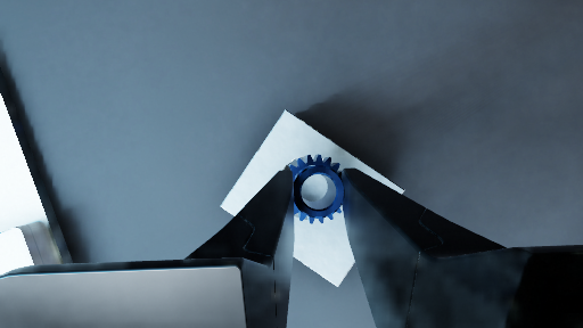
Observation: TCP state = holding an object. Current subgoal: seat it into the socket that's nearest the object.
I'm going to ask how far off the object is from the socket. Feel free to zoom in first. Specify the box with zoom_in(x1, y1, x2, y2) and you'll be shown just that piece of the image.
zoom_in(250, 120, 370, 240)
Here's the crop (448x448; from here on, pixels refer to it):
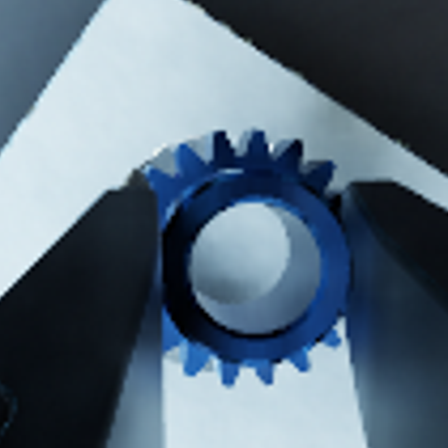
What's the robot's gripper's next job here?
Tilt the object's back end 3 degrees left, pivoting on its leading end. Shift the object 1 mm left and 1 mm down in the image. Then guide it straight in.
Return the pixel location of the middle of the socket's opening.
[218, 253]
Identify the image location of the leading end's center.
[233, 249]
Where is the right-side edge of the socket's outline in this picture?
[339, 253]
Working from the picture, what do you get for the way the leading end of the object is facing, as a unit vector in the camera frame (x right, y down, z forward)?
[-0.02, -0.02, 1.00]
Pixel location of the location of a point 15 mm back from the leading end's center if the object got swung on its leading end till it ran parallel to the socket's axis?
[238, 262]
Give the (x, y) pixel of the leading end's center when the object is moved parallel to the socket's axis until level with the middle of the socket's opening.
[229, 239]
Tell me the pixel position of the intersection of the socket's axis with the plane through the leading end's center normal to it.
[221, 264]
